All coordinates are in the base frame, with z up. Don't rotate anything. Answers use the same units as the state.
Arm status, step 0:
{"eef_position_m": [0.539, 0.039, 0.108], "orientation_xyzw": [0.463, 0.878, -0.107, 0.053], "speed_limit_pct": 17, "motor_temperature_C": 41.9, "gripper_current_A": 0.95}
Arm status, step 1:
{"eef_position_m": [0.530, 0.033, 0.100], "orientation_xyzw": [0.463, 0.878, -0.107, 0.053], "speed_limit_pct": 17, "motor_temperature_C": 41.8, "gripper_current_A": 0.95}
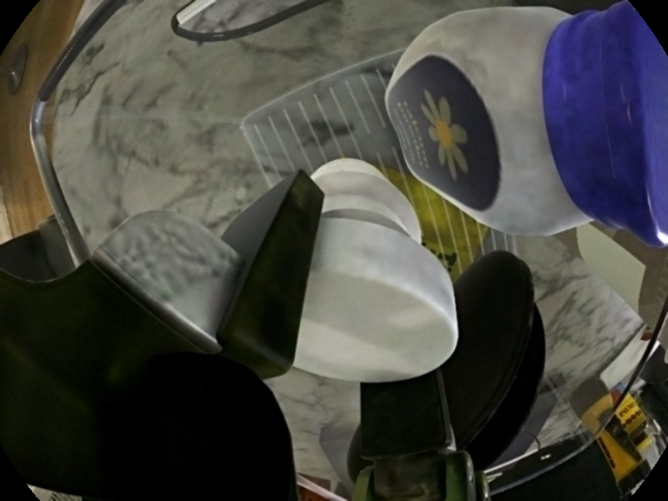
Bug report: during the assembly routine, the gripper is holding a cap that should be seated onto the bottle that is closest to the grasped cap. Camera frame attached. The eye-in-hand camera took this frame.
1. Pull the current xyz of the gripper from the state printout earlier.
[0.530, 0.033, 0.100]
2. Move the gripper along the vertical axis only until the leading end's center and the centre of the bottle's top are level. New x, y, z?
[0.530, 0.033, 0.089]
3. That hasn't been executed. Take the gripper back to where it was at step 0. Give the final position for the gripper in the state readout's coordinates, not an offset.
[0.539, 0.039, 0.108]
